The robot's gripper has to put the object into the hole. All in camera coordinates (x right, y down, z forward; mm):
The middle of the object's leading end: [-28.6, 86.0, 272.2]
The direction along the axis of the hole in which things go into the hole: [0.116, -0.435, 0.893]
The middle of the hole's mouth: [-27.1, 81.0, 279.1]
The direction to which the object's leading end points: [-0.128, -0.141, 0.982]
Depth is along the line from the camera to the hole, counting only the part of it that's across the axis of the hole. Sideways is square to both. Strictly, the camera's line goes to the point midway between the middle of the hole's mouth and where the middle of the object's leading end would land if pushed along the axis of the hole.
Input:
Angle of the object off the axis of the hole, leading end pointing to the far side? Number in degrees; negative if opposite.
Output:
+21
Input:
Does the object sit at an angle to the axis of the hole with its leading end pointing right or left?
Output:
left
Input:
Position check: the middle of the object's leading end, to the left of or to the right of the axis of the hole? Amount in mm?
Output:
0.1 mm left
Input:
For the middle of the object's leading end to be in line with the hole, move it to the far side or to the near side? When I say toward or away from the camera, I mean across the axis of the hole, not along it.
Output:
near side
